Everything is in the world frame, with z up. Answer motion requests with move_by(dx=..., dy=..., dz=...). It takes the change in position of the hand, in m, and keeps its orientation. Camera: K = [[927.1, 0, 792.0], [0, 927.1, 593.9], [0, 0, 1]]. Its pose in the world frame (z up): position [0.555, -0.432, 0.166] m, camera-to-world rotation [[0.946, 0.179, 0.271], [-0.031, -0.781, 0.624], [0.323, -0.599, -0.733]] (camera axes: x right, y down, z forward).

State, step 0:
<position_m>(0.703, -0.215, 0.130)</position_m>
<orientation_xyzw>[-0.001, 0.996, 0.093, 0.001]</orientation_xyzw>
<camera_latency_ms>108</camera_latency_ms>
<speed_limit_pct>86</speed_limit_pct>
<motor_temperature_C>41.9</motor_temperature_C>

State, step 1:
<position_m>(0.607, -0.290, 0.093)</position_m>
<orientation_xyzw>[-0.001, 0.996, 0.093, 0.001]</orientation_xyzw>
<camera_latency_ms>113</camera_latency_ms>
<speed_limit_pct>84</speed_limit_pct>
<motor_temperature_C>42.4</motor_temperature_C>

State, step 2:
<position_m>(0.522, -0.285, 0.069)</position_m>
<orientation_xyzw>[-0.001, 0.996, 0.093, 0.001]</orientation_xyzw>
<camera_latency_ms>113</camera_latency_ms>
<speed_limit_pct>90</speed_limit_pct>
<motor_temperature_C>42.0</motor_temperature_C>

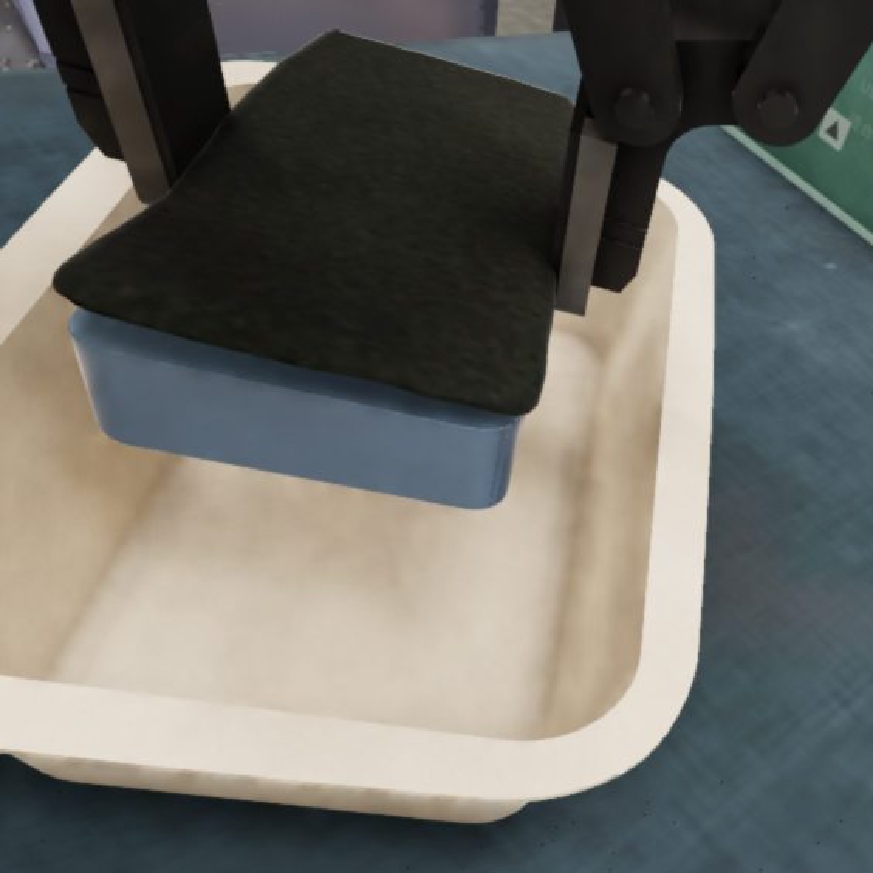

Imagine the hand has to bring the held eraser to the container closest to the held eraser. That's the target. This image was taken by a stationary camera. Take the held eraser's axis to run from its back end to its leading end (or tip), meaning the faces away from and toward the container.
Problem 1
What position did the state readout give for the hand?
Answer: (0.522, -0.285, 0.069)
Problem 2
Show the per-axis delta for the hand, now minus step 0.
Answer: (-0.181, -0.070, -0.061)
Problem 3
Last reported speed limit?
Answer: 90%
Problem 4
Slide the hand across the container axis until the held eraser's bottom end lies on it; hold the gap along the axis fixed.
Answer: move_by(dx=0.001, dy=-0.006, dz=0.000)
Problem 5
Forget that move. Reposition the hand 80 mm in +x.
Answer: move_by(dx=0.080, dy=0.000, dz=0.000)
